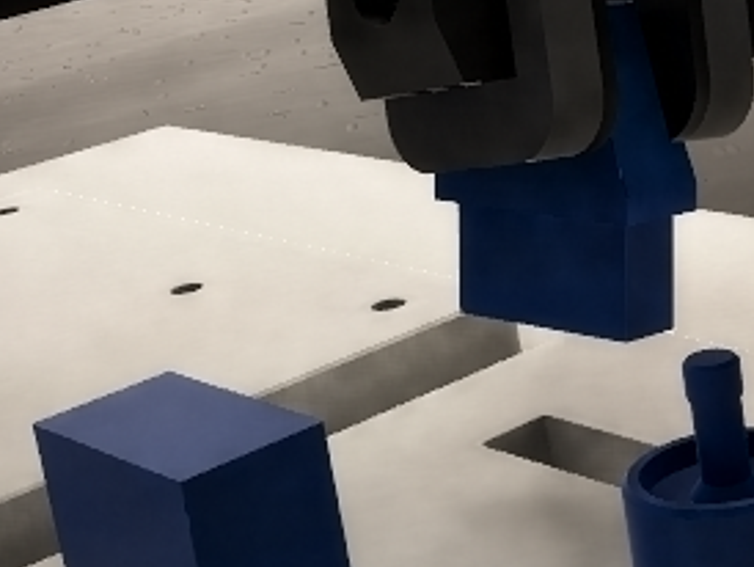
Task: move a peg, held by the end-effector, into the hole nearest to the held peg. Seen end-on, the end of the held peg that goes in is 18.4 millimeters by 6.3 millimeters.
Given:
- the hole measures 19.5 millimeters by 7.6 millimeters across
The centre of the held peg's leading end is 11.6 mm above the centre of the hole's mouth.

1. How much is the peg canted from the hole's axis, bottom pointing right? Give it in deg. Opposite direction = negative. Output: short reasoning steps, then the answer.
Bottom at x=564, y=320
10 mm back along its center line: x=563, y=203
If it were straight, that would be at x=547, y=207
The difference has a component of 16.7 px right
At about 12.07 px/mm, that's 16.7 / 12.07 = 1.4 mm
Its back end leans asin(1.4 / 10) = 8° that way, so its bottom points left
Final answer: -8
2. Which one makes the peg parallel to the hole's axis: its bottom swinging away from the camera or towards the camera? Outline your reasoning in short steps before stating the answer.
If it were straight, the peg would be seen about 72° from end-on
It's seen about 77° from end-on
Its back end leans 77 - 72 = 5° away from the camera, so its bottom points towards the camera
Final answer: Away
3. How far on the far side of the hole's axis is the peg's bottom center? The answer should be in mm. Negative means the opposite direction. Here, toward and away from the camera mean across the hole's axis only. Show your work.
Bottom at x=564, y=320, hole at x=585, y=449
Gap along the axis ≈ 11.6 mm
Pushed straight in, it lands at x=584, y=448
Its miss has a component of 0.9 px away from the camera
Scale that way ≈ 4.43 px/mm
Offset = 0.9 / 4.43 = 0.2 mm
Final answer: 0.2
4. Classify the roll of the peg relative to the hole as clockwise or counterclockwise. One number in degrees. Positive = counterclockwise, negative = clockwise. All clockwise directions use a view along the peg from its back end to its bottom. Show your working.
Across its bottom, its midline runs from x=484, y=306 to x=650, y=335
Matched to the hole, that would run from x=495, y=303 to x=639, y=338
So it's rolled about 9° counterclockwise
Final answer: 9
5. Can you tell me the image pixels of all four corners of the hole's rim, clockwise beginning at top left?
x=479, y=443, x=544, y=413, x=696, y=456, x=630, y=489
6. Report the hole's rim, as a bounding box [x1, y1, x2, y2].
[479, 413, 696, 489]
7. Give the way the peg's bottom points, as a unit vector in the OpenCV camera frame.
[0.00, 0.99, 0.15]
